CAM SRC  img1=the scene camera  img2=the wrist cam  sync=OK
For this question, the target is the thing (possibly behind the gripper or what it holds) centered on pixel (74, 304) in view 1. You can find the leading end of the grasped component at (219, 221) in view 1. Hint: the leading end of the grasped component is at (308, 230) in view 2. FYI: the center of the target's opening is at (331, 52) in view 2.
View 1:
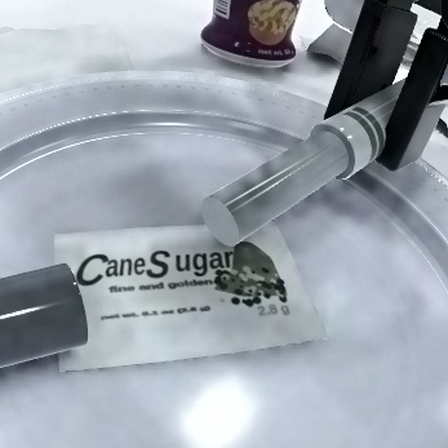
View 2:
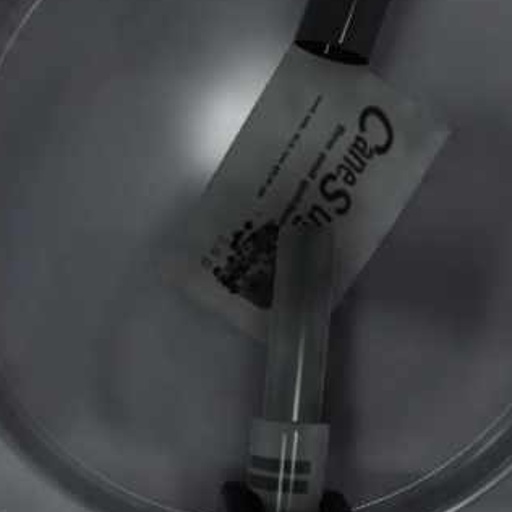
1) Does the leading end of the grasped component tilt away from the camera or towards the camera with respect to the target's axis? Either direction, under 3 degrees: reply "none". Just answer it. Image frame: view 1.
none
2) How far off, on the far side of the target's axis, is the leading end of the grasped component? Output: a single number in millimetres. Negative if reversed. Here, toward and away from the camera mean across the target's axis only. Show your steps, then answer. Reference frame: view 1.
View 1: leading end at (219, 221), target at (74, 304)
View 2: leading end at (308, 230), target at (331, 52)
Let g be the gap along the axis, d the offset away from view 1's camera, and s the offset downward in view 1
s ≈ -8.6 mm
In view 1 it looks 30.6 mm out along the axis: 0.98 g - 0.19 d - 0.01 s = 30.6
In view 2 it looks 6.9 mm across the axis (right is positive): 0.53 d - 0.85 s = 6.9
Solving: g = 31.0 mm, d = -0.8 mm
=> -0.8
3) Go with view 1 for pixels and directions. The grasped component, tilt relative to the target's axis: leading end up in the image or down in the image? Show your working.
Leading end at (219, 221)
50 mm back along its center line: (362, 133)
If it were straight, that would be at (380, 192)
The difference has a component of 60.5 px up in the image
At about 3.94 px/mm, that's 60.5 / 3.94 = 15.4 mm
Its rear end leans asin(15.4 / 50) = 18° that way, so its leading end points down in the image
=> down
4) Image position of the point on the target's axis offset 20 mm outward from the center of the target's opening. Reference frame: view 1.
(178, 278)
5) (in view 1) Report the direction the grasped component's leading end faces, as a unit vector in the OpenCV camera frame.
[-0.80, 0.52, -0.29]
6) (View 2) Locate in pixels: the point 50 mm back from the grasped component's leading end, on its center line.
(283, 492)
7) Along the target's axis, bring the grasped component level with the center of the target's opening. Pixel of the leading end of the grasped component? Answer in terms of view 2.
(370, 58)
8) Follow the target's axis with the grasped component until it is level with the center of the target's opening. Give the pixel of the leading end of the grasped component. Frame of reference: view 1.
(63, 254)
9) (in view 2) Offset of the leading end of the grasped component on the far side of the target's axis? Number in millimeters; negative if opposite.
-5.0
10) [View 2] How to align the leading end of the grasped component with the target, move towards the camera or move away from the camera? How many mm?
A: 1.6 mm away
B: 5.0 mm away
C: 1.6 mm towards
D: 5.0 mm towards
B
